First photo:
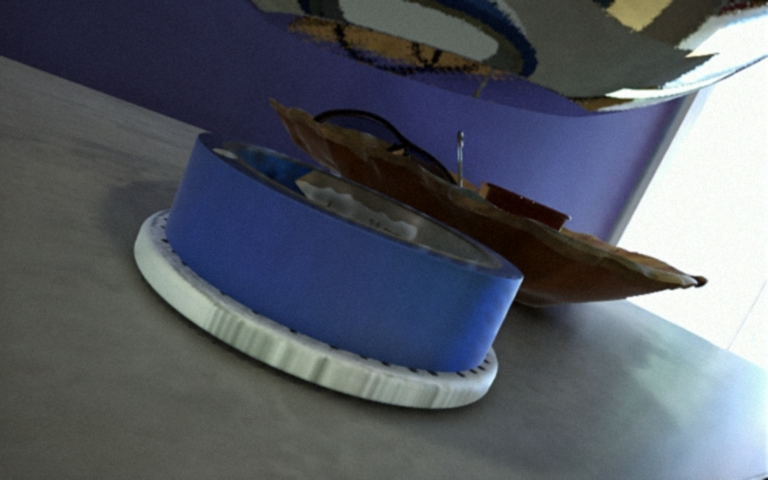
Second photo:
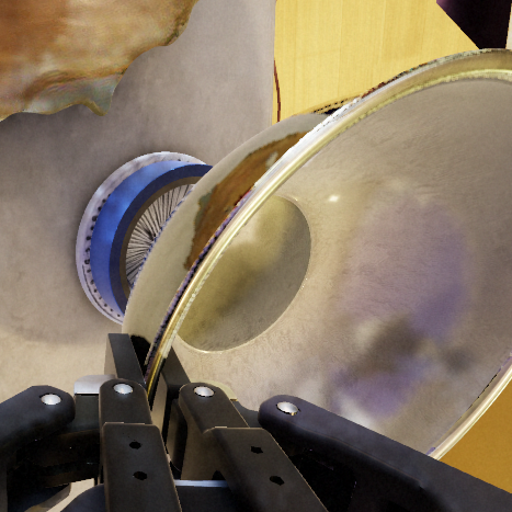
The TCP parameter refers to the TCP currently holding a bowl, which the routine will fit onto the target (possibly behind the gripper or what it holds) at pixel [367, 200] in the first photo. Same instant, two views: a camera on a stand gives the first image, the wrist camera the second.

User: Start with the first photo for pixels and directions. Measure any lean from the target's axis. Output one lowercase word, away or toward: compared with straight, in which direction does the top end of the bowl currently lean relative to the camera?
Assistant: toward
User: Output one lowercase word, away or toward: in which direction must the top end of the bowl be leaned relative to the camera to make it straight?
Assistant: away
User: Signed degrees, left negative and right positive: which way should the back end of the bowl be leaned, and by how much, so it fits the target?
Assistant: +7.1°
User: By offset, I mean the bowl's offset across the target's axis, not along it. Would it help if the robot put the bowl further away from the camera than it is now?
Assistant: Yes
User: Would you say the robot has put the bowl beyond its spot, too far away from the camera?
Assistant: No
